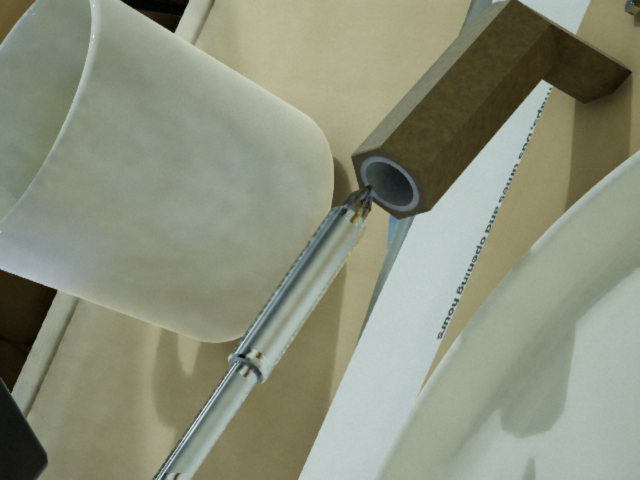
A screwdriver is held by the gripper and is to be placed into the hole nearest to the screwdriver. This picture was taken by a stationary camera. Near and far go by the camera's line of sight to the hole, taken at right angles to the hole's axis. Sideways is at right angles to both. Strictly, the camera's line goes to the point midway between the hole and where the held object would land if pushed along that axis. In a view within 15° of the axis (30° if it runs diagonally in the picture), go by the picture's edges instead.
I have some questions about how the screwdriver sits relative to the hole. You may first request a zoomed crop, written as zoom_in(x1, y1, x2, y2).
zoom_in(260, 80, 480, 300)
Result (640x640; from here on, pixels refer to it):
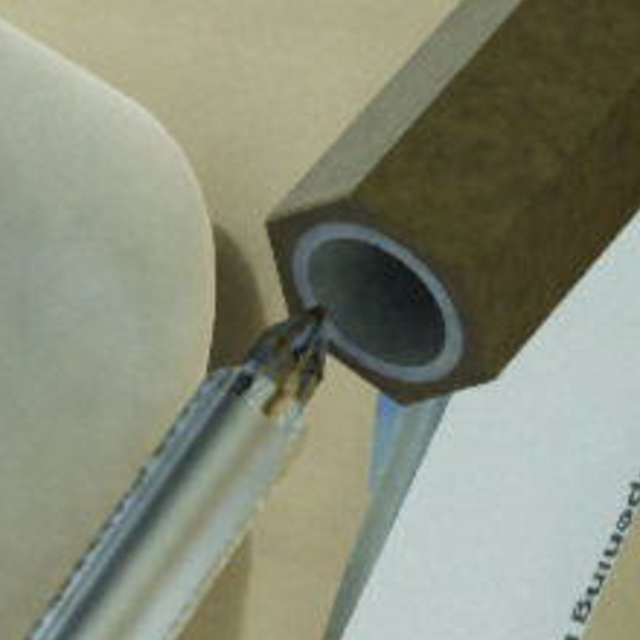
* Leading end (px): (324, 310)
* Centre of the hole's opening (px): (376, 302)
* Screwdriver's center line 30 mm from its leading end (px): (140, 579)
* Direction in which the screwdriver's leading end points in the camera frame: [0.47, -0.69, 0.55]
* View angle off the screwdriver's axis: 55°
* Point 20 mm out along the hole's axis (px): (237, 461)
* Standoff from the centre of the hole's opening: 5.6 mm
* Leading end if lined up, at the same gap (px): (337, 346)
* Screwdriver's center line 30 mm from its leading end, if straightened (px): (109, 553)
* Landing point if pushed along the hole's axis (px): (363, 265)
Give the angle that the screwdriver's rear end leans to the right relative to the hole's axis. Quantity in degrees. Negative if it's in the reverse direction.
+6
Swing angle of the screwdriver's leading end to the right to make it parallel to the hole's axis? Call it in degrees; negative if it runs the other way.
+6
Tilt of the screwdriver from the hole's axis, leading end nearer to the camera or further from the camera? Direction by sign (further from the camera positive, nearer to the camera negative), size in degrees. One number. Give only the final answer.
0
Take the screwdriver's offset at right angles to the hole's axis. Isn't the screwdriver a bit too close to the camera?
Yes
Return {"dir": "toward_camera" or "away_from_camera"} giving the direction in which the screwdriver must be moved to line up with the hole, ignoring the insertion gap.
{"dir": "away_from_camera"}
